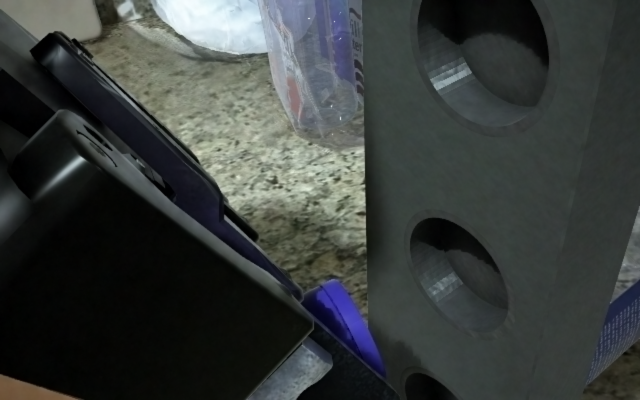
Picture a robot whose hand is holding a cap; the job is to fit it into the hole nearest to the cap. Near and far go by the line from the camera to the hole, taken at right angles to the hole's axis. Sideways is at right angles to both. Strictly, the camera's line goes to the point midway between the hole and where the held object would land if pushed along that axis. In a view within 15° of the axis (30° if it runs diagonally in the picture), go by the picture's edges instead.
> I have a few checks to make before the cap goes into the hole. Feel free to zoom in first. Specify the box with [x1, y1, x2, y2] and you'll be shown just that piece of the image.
[270, 40, 630, 400]
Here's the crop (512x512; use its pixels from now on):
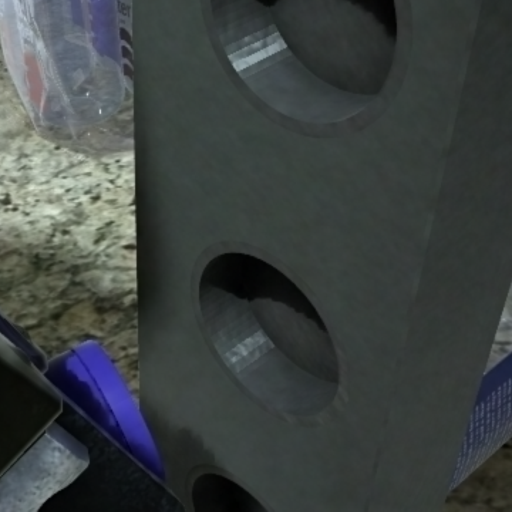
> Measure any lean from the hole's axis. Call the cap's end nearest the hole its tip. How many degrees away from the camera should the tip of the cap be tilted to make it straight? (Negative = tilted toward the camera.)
16.9°
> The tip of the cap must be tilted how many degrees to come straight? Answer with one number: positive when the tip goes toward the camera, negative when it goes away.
-16.9°
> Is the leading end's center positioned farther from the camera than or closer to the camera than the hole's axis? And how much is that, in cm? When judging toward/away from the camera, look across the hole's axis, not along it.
Farther, 0.39 cm
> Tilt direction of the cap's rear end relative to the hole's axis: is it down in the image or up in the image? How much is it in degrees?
Up, 7.1°
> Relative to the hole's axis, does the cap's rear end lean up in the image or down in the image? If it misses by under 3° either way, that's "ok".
Up
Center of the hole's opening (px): [264, 335]
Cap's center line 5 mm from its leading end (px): [102, 426]
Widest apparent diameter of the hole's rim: 188 px
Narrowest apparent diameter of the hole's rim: 105 px
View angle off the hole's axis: 55.5°
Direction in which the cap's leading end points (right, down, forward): [0.89, -0.42, 0.17]
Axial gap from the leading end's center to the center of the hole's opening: 3.11 cm
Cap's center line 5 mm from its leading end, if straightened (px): [105, 427]
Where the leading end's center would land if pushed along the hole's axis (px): [247, 331]
